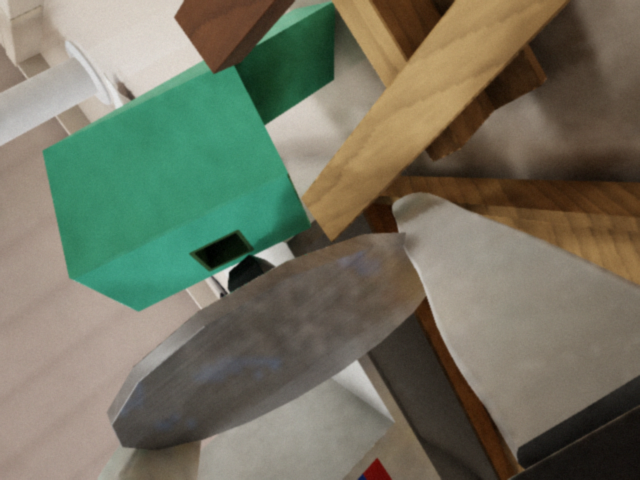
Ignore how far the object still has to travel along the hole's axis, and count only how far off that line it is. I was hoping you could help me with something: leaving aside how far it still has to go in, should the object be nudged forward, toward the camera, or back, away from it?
forward
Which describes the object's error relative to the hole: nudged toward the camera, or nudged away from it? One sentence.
It's nudged away from the camera.
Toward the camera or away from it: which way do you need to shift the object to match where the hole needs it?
Toward
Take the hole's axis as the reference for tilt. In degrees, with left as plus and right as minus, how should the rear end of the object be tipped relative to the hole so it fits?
+5°
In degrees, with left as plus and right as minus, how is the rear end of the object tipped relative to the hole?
-5°
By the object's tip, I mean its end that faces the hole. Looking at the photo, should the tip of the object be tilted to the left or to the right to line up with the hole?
To the right.
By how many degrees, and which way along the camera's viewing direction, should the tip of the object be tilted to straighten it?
2° toward the camera
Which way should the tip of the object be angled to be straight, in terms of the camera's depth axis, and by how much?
Toward the camera, 2°
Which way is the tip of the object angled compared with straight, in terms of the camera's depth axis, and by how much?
Away from the camera, 2°
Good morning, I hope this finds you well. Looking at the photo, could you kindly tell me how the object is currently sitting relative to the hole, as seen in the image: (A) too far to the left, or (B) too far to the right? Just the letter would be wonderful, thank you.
B
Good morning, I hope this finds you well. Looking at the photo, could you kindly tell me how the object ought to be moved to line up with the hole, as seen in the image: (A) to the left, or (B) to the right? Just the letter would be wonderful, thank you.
A
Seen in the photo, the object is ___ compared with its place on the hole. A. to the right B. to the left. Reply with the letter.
A
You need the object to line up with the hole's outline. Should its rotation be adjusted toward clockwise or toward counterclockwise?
It should be adjusted toward clockwise.
